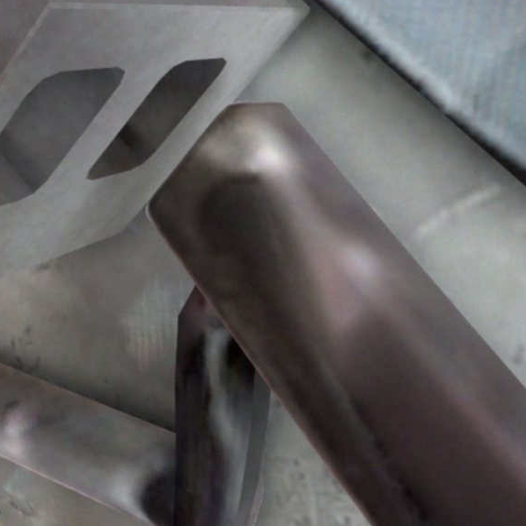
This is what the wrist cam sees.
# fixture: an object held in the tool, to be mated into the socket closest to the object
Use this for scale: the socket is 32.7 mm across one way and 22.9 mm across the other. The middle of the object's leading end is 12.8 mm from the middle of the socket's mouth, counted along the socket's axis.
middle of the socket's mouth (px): (156, 119)
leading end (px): (210, 153)
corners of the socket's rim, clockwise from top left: (173, 61), (234, 56), (143, 166), (77, 184)
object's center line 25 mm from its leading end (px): (292, 253)
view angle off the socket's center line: 72°
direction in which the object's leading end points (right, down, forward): [-0.59, -0.74, 0.34]
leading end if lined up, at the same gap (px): (198, 167)
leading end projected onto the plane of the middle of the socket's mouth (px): (168, 105)

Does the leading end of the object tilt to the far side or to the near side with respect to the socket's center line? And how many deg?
7° to the far side

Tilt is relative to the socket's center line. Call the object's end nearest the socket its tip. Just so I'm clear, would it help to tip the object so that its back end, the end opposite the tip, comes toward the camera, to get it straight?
No

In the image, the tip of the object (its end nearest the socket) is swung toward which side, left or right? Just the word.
right

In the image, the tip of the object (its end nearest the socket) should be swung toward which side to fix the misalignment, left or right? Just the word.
left

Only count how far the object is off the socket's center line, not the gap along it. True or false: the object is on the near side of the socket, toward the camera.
True

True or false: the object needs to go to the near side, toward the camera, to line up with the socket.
False

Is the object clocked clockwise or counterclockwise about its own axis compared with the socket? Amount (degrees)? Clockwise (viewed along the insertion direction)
0°

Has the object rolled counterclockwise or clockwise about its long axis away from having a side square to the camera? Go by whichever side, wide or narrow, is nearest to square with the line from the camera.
counterclockwise
